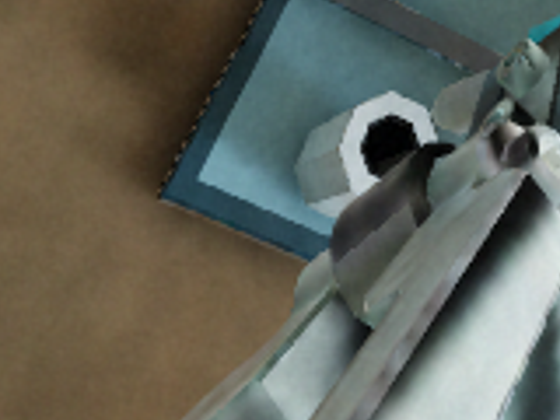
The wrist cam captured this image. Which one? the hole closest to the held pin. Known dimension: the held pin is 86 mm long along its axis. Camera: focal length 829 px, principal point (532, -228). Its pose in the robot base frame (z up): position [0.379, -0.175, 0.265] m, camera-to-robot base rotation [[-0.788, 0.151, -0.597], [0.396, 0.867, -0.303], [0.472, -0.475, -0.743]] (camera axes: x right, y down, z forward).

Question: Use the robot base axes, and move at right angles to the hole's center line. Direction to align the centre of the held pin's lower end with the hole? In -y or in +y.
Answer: +y

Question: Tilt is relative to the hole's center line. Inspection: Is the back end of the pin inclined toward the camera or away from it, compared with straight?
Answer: The back end is inclined 7° away from the camera.

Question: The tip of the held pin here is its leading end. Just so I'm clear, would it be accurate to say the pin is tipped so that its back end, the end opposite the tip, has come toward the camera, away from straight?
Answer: No

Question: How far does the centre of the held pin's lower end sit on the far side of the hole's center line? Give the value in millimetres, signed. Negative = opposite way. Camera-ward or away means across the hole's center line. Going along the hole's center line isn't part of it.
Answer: 3.1
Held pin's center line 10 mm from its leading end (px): (468, 104)

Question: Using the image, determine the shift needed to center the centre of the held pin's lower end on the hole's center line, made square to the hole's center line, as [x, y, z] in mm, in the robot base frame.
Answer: [3.2, 2.2, 0.0]

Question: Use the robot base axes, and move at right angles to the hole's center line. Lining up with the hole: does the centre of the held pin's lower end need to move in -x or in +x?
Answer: +x
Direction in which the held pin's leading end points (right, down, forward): [-0.57, 0.45, 0.68]
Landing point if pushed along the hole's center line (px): (400, 131)
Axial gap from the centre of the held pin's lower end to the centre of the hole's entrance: 24.2 mm

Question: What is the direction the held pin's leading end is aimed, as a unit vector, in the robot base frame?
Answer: [0.11, -0.04, -0.99]
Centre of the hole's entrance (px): (390, 147)
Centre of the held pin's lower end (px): (442, 113)
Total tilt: 7°
